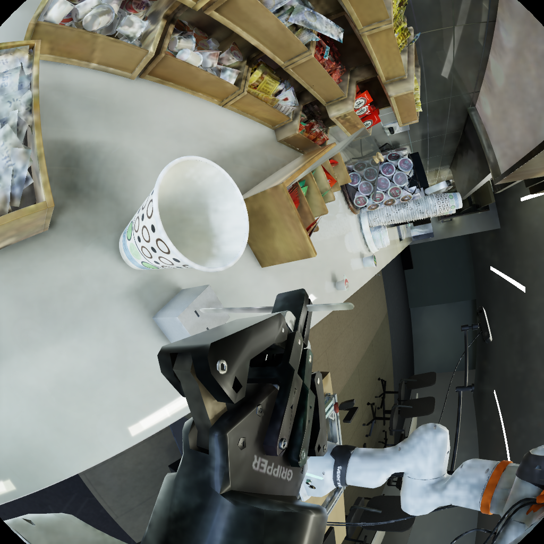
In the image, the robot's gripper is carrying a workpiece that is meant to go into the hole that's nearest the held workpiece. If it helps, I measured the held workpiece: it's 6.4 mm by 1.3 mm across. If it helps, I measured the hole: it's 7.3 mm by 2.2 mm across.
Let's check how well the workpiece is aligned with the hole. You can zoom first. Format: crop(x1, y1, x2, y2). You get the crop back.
crop(150, 250, 250, 350)
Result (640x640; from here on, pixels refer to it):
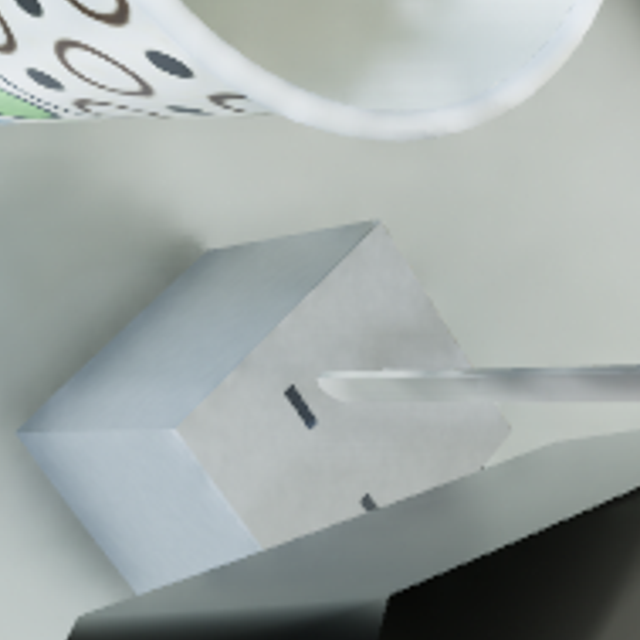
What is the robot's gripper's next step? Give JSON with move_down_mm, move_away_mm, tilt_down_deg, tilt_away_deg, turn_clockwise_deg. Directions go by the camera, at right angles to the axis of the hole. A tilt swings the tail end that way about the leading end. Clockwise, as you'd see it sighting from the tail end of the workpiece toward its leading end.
{"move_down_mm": 2.7, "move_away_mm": -0.3, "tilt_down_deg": -2, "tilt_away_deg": -1, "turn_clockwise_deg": 16}
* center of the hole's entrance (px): (301, 407)
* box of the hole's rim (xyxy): [283, 383, 318, 431]
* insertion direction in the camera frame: [-0.80, 0.15, 0.58]
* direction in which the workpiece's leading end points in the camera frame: [-0.81, 0.11, 0.57]
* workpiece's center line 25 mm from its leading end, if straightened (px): (438, 379)
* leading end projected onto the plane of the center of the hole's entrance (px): (301, 388)
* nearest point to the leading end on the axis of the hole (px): (325, 406)
